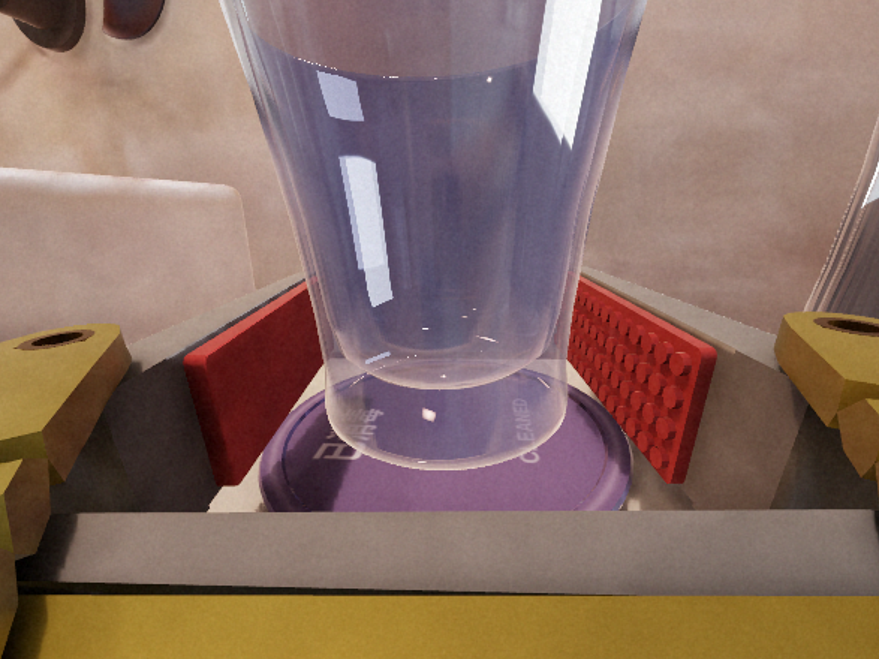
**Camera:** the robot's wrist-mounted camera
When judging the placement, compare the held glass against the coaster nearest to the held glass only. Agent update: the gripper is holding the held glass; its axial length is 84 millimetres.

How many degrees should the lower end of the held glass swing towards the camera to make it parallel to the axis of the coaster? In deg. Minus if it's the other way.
+3
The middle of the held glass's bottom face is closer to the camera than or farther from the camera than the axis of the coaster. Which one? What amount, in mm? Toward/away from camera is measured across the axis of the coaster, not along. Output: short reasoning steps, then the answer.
Lower end at (444, 396), coaster at (441, 420)
Gap along the axis ≈ 4.2 mm
Pushed straight on, it lands at (445, 409)
Its miss has a component of 11.1 px farther from the camera
Scale that way ≈ 1.86 px/mm
Offset = 11.1 / 1.86 = 6.0 mm
Answer: 6.0 mm farther
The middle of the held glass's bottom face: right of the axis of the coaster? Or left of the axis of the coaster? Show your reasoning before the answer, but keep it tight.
Lower end at (444, 396), coaster at (441, 420)
Gap along the axis ≈ 4.2 mm
Pushed straight on, it lands at (445, 409)
Its miss has a component of 3.9 px right
Scale that way ≈ 3.7 px/mm
Offset = 3.9 / 3.7 = 1.1 mm
Answer: Right
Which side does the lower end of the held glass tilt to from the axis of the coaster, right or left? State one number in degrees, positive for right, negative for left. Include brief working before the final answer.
Lower end at (444, 396)
50 mm back along its center line: (439, 203)
If it were straight, that would be at (436, 203)
The difference has a component of 3.1 px right
At about 4.33 px/mm, that's 3.1 / 4.33 = 0.7 mm
Its rear end leans asin(0.7 / 50) = 1° that way, so its lower end points left
Answer: -1
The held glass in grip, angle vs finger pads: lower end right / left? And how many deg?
1° right
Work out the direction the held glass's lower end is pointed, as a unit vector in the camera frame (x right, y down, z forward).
[0.04, 0.93, 0.35]
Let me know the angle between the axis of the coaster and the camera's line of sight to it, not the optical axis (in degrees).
60
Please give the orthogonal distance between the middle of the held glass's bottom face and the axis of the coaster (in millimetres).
6.1
